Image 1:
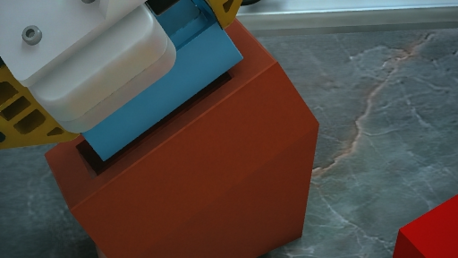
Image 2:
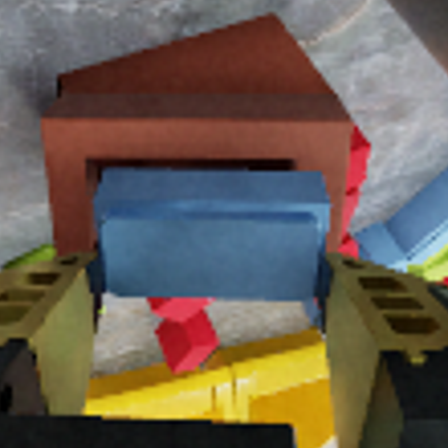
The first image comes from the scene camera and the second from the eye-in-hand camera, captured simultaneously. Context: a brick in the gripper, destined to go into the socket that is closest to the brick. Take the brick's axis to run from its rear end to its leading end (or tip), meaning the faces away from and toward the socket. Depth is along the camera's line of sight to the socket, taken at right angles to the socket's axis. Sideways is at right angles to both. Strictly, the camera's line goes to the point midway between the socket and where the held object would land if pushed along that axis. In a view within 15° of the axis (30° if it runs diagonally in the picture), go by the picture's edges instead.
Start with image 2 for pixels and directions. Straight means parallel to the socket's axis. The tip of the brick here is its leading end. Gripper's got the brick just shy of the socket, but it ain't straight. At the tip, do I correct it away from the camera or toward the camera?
Away
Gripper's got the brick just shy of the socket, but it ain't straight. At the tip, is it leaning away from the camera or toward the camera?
Toward
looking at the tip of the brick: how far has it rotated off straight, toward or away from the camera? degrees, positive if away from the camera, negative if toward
-5.2°
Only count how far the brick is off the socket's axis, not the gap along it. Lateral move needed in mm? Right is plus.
-7 mm
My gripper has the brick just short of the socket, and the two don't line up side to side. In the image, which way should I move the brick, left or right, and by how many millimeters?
Left, 7 mm
